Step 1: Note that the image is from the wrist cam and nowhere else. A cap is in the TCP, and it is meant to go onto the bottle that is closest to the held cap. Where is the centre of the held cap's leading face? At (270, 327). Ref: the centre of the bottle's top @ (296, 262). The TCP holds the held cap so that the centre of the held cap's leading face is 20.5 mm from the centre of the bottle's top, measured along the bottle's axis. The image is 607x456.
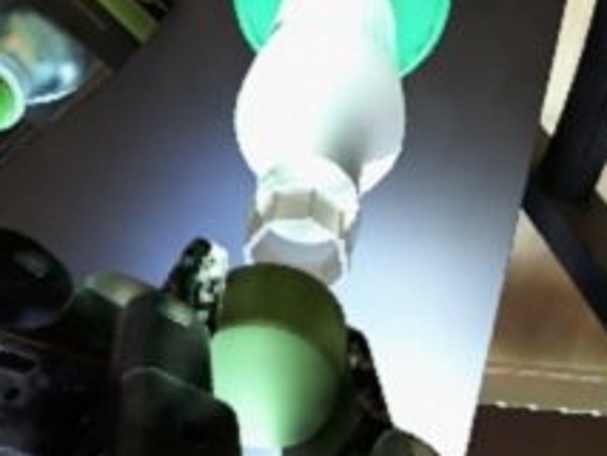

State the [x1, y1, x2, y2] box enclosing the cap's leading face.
[195, 262, 346, 387]
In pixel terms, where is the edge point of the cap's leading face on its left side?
(195, 314)
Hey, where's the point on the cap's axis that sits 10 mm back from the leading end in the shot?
(263, 363)
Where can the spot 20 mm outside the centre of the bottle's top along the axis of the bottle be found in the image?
(285, 327)
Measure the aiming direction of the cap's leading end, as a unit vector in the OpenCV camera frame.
[0.05, -0.42, 0.91]
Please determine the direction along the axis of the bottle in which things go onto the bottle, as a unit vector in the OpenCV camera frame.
[0.06, -0.48, 0.87]
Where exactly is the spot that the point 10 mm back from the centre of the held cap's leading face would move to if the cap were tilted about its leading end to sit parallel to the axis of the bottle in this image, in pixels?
(263, 367)
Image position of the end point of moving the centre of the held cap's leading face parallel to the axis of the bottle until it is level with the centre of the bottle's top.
(283, 260)
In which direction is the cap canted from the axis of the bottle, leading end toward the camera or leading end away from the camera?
Away
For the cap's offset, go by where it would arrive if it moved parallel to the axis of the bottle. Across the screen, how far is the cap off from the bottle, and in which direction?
2.5 mm to the left
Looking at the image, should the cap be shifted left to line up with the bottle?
No
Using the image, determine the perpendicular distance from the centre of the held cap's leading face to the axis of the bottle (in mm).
2.5 mm
